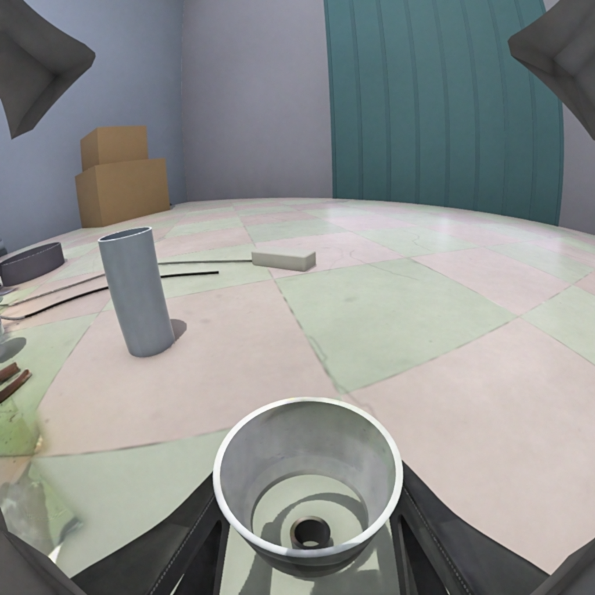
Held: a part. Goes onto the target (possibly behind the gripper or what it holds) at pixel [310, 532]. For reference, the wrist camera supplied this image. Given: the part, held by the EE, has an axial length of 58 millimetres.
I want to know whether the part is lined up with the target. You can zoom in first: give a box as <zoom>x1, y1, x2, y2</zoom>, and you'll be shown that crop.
<zoom>210, 405, 400, 595</zoom>
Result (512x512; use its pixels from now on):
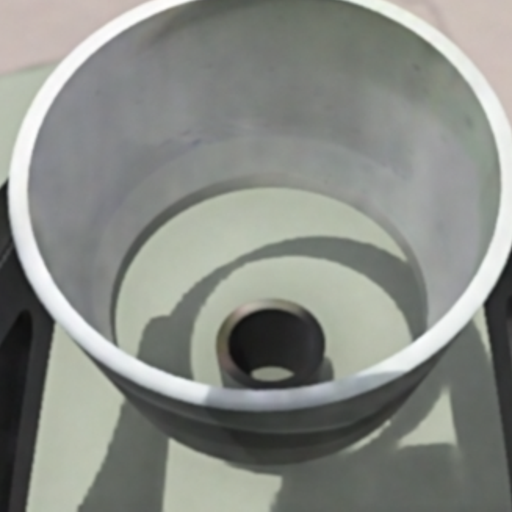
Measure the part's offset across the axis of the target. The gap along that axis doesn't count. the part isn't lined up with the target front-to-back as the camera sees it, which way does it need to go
forward, toward the camera
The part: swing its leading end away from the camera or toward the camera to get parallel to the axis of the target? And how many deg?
Toward, 5°
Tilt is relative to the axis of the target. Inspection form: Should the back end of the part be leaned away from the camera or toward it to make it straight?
The back end should be leaned 5° away from the camera.
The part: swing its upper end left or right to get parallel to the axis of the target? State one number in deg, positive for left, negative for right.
0
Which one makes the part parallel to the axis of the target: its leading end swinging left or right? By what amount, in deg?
0°
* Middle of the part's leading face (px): [269, 314]
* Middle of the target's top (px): [270, 342]
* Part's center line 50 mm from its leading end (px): [264, 195]
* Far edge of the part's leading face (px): [266, 178]
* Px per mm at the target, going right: 6.2
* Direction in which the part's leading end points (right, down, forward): [0.04, 0.87, 0.49]
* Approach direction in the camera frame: [0.04, 0.91, 0.40]
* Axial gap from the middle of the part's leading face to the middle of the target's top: 3.9 mm
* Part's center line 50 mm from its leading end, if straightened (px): [266, 160]
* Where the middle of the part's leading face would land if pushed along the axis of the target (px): [269, 322]
